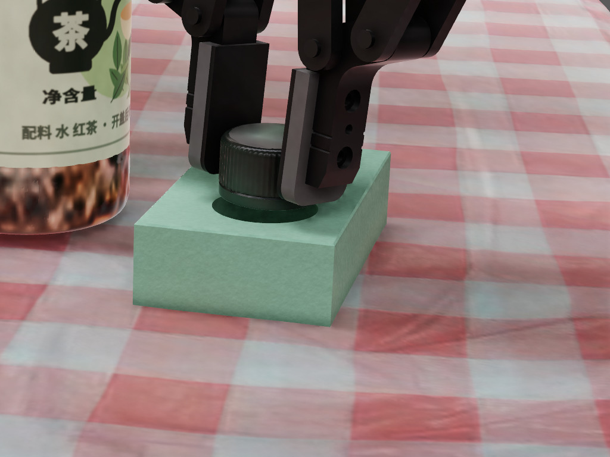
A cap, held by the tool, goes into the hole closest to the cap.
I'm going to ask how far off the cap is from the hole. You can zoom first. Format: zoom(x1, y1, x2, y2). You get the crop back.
zoom(180, 60, 380, 260)
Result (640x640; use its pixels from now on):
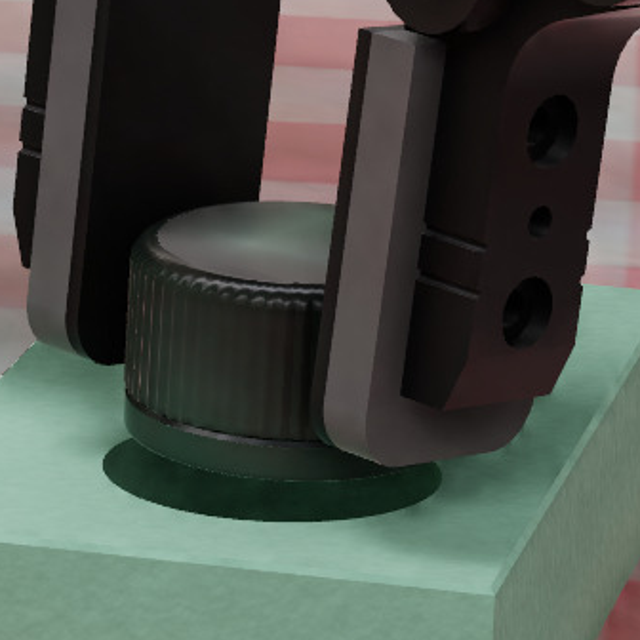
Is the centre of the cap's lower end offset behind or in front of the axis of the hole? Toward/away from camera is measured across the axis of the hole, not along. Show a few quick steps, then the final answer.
Lower end at (289, 428), hole at (272, 469)
Gap along the axis ≈ 3.6 mm
Pushed straight in, it lands at (287, 466)
Its miss has a component of 3.6 px away from the viewer
Scale that way ≈ 3.32 px/mm
Offset = 3.6 / 3.32 = 1.1 mm
Answer: Behind
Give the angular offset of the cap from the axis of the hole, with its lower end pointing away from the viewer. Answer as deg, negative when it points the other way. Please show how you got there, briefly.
If it were straight, the cap would be seen about 73° from end-on
It's seen about 72° from end-on
Its top leans 73 - 72 = 1° toward the viewer, so its lower end points away from the viewer
Answer: 1
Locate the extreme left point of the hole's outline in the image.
(102, 462)
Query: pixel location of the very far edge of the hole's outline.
(274, 420)
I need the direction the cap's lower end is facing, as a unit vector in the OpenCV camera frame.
[-0.05, 0.94, 0.33]
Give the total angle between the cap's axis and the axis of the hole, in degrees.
2°
